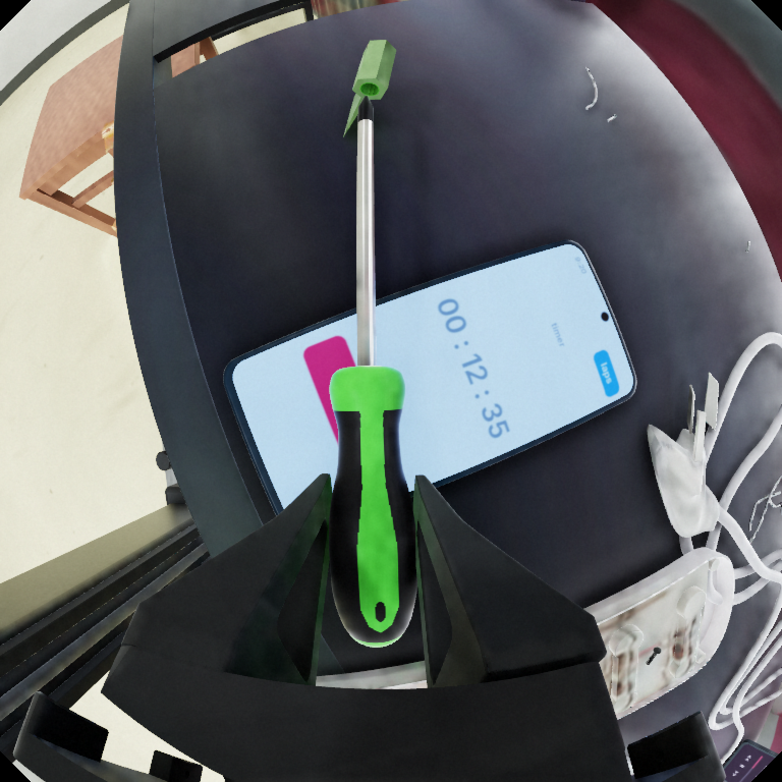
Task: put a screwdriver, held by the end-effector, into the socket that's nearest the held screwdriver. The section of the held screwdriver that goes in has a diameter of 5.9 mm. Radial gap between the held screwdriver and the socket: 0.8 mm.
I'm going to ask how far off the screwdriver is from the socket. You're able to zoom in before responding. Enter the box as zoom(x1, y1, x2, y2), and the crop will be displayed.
zoom(310, 40, 420, 150)
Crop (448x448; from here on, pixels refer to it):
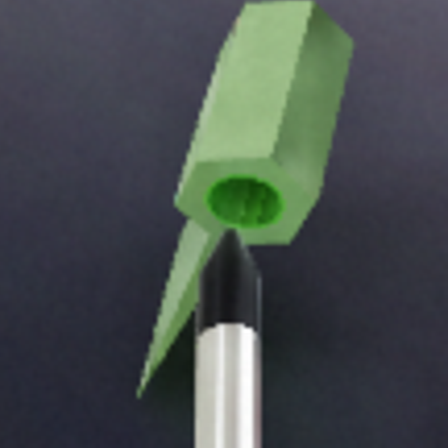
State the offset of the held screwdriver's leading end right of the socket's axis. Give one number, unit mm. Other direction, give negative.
-0.6
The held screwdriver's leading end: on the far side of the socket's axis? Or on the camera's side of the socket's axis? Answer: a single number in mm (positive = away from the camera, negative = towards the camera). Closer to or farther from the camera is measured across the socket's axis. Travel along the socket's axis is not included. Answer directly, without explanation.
-2.2
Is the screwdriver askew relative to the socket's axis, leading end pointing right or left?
left
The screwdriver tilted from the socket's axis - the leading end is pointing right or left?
left
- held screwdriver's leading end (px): [230, 233]
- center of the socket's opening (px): [244, 202]
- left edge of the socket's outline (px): [208, 195]
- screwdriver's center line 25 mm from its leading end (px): [227, 414]
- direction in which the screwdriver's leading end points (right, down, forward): [-0.02, -1.00, 0.01]
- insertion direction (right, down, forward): [0.12, -0.99, 0.02]
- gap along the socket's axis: 7.5 mm
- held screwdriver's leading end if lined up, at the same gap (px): [232, 248]
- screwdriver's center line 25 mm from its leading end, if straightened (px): [185, 412]
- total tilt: 8°
